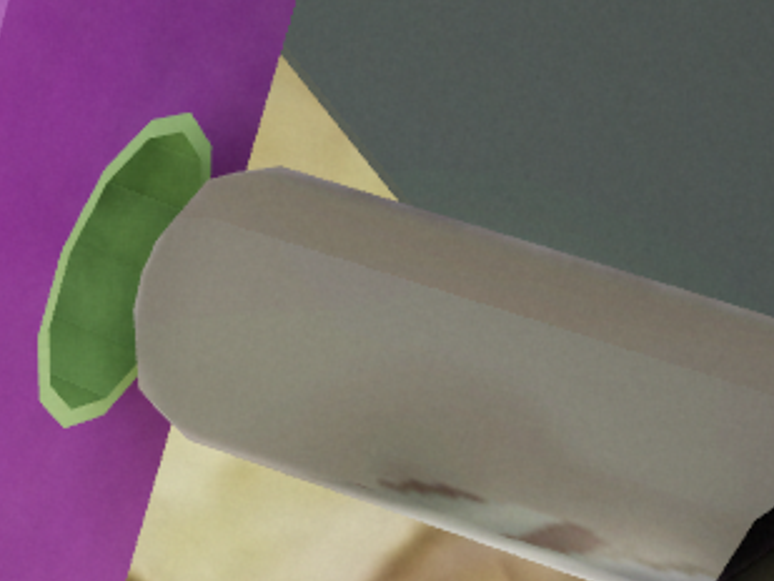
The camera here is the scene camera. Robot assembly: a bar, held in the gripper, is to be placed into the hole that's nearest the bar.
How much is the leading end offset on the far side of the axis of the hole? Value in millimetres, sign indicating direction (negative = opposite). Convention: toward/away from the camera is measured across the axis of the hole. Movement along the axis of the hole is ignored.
0.1

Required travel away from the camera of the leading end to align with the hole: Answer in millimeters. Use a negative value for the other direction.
-0.1

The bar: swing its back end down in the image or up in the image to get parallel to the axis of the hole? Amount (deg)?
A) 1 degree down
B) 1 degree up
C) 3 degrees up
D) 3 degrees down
D

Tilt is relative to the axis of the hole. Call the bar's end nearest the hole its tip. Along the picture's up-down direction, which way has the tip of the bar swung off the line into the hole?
Downward

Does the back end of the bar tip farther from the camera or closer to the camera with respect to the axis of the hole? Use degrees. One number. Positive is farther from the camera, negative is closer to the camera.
0

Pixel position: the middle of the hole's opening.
(126, 271)

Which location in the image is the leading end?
(159, 276)

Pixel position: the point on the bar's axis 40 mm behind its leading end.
(699, 462)

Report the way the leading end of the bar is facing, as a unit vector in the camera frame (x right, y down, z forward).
[-0.83, -0.34, 0.45]

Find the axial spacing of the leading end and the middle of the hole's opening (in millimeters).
2.3 mm

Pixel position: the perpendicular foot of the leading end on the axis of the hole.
(155, 283)

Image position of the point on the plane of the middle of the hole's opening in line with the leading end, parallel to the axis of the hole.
(130, 264)
